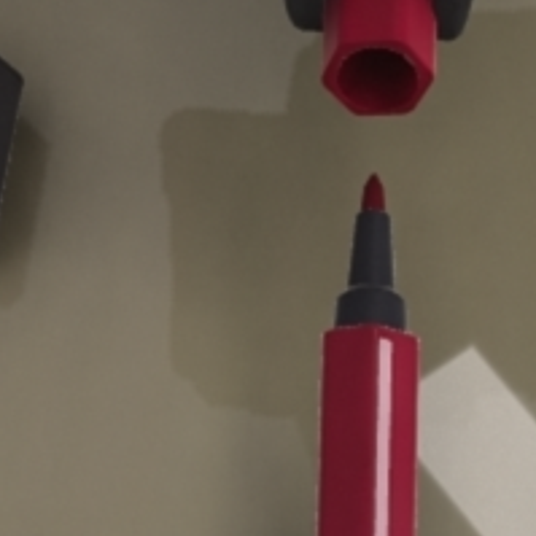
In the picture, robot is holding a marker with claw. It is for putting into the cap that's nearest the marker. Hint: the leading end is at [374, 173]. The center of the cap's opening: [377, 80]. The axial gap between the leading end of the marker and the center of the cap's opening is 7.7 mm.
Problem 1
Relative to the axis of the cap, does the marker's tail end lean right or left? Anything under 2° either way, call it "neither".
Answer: neither
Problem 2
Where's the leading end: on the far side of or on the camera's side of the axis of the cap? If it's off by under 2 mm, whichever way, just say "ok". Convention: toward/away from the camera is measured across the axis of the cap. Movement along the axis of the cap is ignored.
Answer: Far side
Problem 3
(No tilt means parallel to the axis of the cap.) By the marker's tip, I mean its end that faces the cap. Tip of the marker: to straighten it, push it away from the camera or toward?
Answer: Away
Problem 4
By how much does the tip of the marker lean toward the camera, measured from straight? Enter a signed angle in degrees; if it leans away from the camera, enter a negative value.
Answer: 11°
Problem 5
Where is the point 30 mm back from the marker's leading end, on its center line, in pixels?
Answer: [367, 461]
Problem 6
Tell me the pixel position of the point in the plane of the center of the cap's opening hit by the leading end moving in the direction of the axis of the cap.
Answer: [376, 108]
